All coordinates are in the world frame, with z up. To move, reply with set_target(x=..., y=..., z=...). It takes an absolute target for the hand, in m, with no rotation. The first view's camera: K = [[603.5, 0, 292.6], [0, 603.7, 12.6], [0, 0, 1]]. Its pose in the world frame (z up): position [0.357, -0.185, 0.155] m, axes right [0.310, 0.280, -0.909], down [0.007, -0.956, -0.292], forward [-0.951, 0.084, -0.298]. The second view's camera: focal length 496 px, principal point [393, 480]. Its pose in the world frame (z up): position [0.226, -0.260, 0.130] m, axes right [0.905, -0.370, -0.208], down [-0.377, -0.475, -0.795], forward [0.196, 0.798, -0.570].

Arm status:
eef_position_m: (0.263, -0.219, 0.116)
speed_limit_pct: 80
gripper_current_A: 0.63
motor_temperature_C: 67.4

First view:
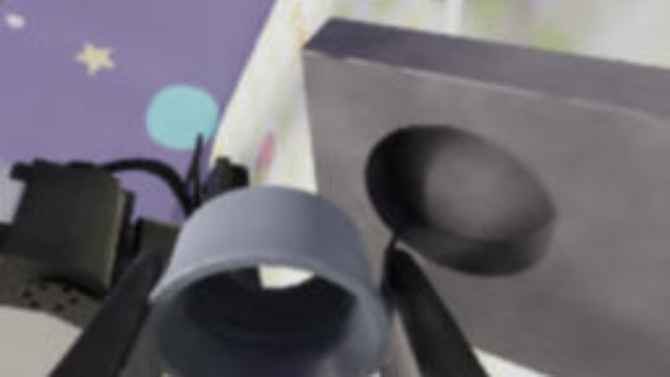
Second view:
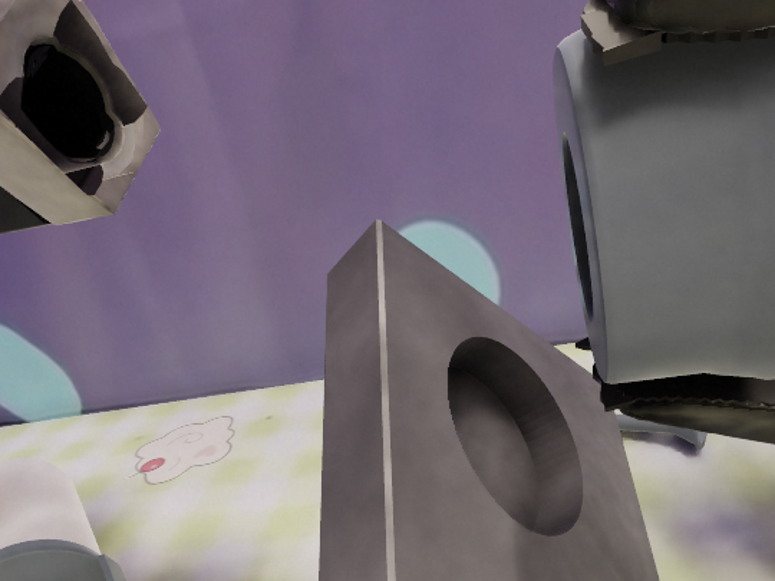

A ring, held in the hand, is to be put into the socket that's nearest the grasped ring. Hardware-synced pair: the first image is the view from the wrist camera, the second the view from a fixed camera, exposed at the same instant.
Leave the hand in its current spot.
set_target(x=0.263, y=-0.219, z=0.116)

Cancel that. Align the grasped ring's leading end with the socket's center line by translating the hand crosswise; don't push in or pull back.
set_target(x=0.278, y=-0.220, z=0.098)
